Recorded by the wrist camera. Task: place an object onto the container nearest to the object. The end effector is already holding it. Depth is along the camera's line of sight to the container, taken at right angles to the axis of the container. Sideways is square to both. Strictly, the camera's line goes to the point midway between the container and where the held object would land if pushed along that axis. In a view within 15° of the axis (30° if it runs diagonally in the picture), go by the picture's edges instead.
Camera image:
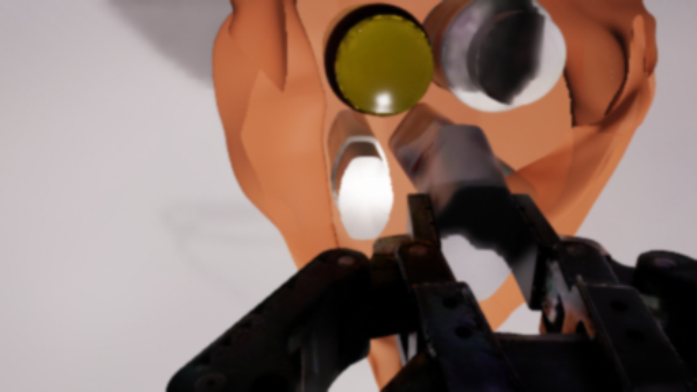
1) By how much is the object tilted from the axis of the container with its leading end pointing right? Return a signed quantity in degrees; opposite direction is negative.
+10
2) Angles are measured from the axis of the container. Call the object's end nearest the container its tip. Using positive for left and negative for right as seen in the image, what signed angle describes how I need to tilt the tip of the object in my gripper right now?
10°
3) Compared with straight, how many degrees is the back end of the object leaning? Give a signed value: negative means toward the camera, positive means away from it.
+6°
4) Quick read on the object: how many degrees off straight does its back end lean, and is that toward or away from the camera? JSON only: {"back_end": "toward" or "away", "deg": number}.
{"back_end": "away", "deg": 6}
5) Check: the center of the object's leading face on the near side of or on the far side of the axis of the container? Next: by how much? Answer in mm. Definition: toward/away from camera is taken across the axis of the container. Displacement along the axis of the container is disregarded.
3.5 mm to the near side
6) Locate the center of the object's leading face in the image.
(454, 179)
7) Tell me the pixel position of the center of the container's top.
(365, 199)
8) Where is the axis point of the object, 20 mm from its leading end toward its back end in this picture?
(462, 206)
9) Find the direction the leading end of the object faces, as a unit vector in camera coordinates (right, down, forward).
[0.04, -0.51, 0.86]
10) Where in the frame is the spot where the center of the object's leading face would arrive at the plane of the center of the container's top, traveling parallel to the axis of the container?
(437, 157)
